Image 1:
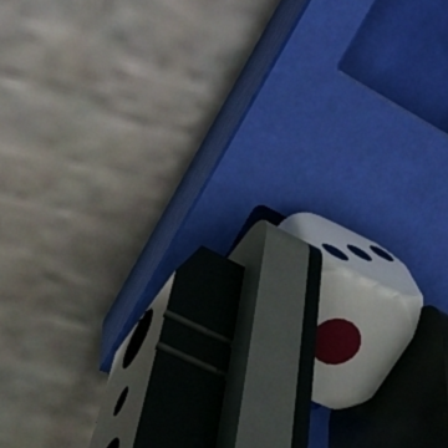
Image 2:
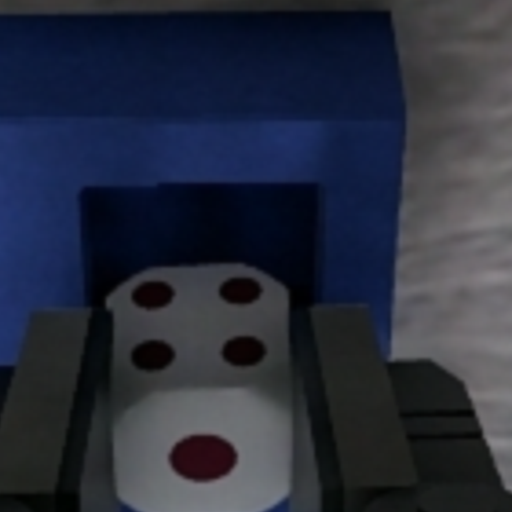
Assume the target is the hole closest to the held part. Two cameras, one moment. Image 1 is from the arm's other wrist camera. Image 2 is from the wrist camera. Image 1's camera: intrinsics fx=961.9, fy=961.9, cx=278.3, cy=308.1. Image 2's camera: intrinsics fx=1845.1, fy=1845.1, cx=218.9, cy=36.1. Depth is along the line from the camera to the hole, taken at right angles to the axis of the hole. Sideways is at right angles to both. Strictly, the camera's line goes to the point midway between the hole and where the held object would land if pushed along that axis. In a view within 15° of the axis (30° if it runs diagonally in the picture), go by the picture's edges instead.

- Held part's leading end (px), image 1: (315, 281)
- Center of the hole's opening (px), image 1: (288, 312)
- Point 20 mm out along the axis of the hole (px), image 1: (315, 387)
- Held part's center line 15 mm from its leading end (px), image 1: (333, 337)
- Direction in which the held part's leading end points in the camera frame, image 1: [-0.10, -0.44, 0.89]
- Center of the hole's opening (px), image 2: (203, 275)
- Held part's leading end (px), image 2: (200, 328)
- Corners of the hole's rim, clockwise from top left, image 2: (77, 186), (327, 181), (320, 357), (88, 361)
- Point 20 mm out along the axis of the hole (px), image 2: (206, 445)
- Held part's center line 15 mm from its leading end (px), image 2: (203, 448)
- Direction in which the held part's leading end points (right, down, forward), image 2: [-0.03, -0.55, 0.83]
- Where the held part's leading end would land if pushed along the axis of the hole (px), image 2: (200, 319)
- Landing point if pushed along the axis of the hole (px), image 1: (313, 277)

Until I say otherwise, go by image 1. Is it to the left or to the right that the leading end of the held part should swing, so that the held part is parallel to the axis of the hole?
Left

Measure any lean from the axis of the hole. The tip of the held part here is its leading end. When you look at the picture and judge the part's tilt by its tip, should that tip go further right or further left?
The tip should go further left.

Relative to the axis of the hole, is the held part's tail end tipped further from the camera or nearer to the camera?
Further

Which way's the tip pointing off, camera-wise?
Toward the camera.

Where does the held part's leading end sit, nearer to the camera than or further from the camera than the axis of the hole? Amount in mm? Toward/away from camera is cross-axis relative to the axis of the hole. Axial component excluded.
Nearer, 3.2 mm

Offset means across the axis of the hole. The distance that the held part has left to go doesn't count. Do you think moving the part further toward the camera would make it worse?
Yes

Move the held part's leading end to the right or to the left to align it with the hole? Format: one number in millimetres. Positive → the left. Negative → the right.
4.6

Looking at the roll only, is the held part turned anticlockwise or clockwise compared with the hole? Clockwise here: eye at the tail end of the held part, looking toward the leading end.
Anticlockwise

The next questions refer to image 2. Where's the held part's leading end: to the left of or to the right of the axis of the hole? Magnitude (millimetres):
Left, 0.4 mm
